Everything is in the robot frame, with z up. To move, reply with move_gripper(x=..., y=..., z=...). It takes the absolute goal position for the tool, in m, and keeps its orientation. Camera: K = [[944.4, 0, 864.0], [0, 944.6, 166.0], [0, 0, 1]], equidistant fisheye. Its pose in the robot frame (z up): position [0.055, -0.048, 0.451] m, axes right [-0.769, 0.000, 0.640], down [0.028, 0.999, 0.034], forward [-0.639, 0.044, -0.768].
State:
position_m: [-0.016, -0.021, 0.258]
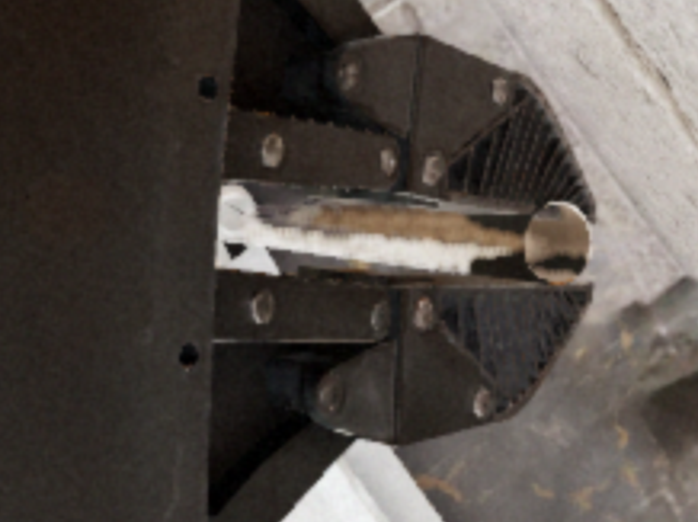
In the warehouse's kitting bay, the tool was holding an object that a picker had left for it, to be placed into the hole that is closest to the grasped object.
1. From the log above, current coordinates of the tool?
[-0.016, -0.021, 0.258]

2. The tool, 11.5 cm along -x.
move_gripper(x=-0.131, y=-0.021, z=0.258)
